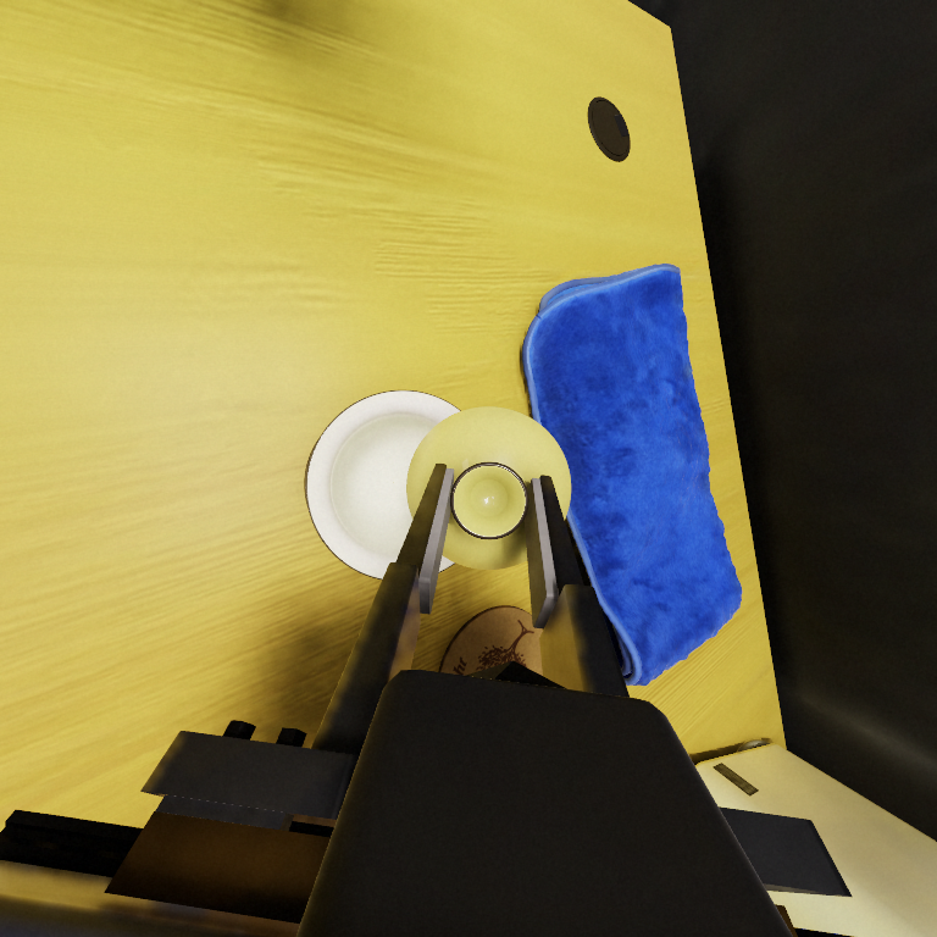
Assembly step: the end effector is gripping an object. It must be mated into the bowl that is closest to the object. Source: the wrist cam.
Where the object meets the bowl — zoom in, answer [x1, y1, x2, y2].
[260, 260, 720, 720]
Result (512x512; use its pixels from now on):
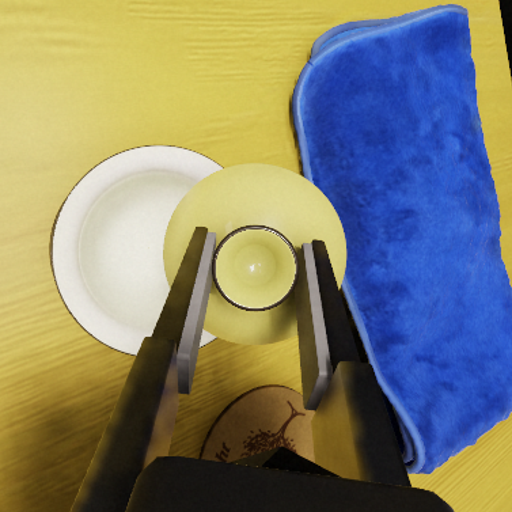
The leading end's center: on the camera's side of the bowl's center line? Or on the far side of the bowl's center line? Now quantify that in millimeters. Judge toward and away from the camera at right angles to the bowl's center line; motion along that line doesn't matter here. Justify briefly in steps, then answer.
Leading end at (253, 255), bowl at (171, 250)
Gap along the axis ≈ 18.8 mm
Pushed straight in, it lands at (234, 254)
Its miss has a component of 62.8 px away from the camera
Scale that way ≈ 2.1 px/mm
Offset = 62.8 / 2.1 = 29.9 mm
So: Far side, 29.9 mm
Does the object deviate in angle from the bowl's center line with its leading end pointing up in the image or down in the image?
Up
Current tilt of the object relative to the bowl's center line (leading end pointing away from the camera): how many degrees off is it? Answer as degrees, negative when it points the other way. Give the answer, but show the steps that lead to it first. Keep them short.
Leading end at (253, 255)
30 mm back along its center line: (255, 267)
If it were straight, that would be at (296, 258)
The difference has a component of 34.9 px towards the camera
At about 2.58 px/mm, that's 34.9 / 2.58 = 13.5 mm
Its back end leans asin(13.5 / 30) = 27° that way, so its leading end points away from the camera
So: 27
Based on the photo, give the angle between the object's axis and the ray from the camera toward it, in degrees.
8°
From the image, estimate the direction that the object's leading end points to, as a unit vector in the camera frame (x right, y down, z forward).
[0.05, -0.07, 1.00]
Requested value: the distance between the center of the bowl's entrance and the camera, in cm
14.6 cm
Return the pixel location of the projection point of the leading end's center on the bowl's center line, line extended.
(184, 251)
